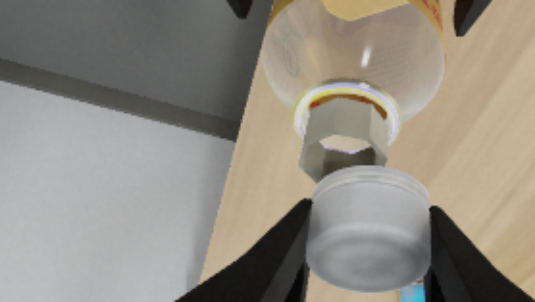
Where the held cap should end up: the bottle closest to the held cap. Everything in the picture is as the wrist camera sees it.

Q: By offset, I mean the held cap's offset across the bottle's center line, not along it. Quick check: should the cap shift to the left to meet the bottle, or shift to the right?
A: It should shift to the left.

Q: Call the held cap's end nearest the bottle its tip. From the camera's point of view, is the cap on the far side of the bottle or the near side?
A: The far side

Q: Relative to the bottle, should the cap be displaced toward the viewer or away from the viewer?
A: Toward the viewer
